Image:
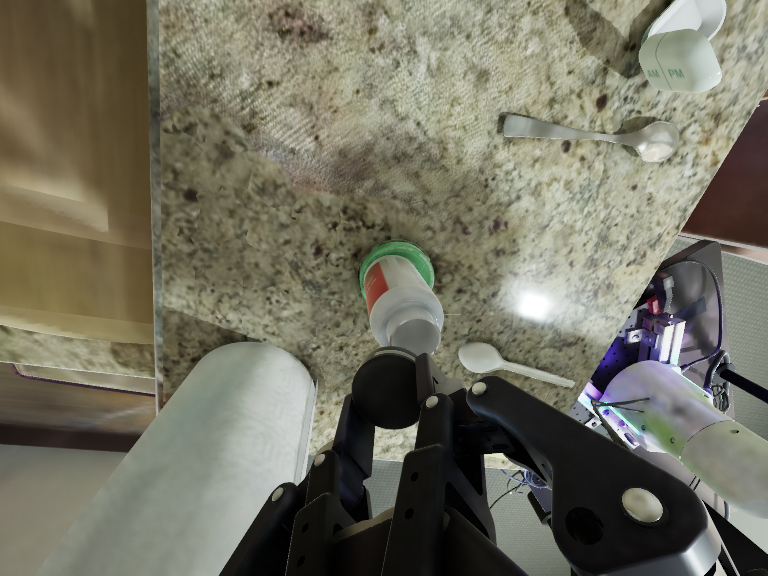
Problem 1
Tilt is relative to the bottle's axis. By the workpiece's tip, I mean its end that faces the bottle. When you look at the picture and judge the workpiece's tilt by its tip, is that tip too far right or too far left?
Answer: The tip is too far right.

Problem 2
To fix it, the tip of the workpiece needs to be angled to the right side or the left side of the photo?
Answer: It needs to be angled to the left side.

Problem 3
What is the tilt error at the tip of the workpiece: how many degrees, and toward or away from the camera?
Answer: 16° away from the camera

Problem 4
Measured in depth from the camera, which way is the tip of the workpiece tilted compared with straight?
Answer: Away from the camera

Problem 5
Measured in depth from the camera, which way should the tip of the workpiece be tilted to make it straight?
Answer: Toward the camera

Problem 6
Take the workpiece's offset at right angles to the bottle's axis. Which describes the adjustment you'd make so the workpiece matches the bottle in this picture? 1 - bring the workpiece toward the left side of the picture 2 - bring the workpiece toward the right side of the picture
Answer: 2

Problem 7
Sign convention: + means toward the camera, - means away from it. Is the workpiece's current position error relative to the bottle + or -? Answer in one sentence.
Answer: The error is -.

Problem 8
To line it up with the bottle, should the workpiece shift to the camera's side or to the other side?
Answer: the camera's side

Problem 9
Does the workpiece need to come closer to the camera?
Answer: Yes.
